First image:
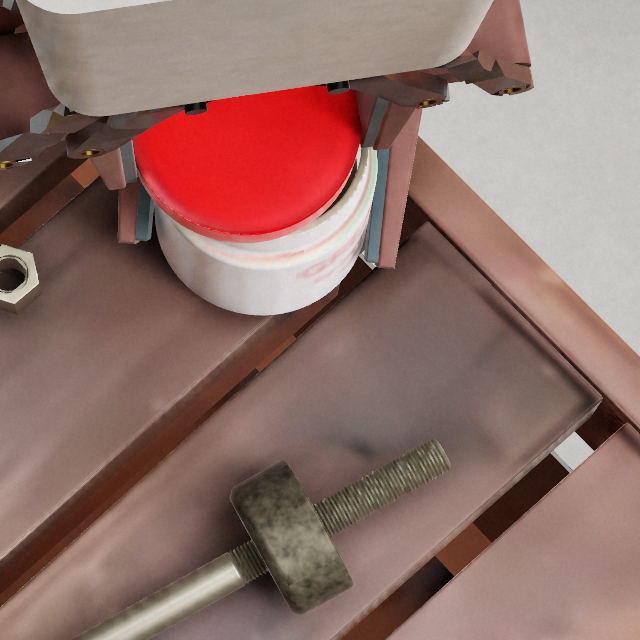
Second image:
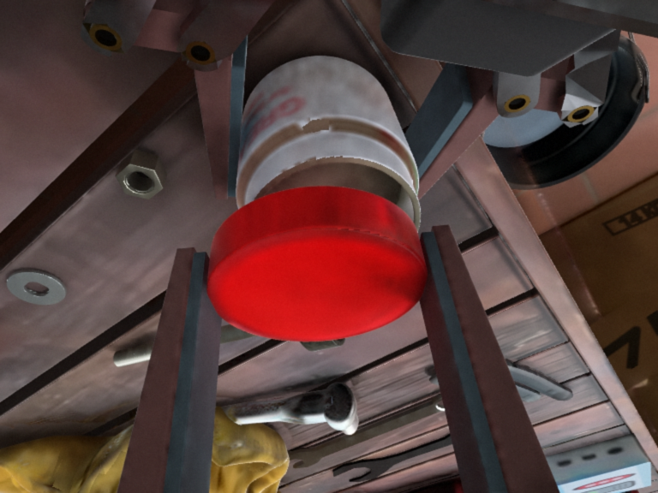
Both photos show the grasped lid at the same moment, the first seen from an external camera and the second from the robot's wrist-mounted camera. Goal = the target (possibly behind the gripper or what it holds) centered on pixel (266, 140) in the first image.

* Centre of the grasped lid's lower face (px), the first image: (243, 130)
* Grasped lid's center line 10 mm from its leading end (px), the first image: (244, 121)
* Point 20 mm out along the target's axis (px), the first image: (269, 110)
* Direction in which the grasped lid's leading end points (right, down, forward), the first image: [-0.05, 0.14, 0.99]
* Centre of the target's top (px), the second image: (334, 231)
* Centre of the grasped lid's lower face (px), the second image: (316, 256)
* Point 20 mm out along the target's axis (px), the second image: (342, 285)
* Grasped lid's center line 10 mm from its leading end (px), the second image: (318, 288)
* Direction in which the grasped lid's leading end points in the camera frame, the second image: [-0.08, -0.80, 0.59]
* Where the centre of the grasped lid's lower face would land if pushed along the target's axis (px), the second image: (313, 233)
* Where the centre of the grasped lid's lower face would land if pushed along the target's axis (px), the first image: (243, 143)
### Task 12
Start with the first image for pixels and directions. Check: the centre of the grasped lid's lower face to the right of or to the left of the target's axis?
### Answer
Left
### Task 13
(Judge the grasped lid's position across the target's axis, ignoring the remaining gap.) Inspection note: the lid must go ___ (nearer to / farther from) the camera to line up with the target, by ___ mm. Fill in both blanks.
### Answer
Farther from, 1 mm
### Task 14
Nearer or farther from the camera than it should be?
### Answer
nearer
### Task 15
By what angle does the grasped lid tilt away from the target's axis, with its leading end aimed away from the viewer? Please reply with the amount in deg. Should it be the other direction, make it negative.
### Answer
9
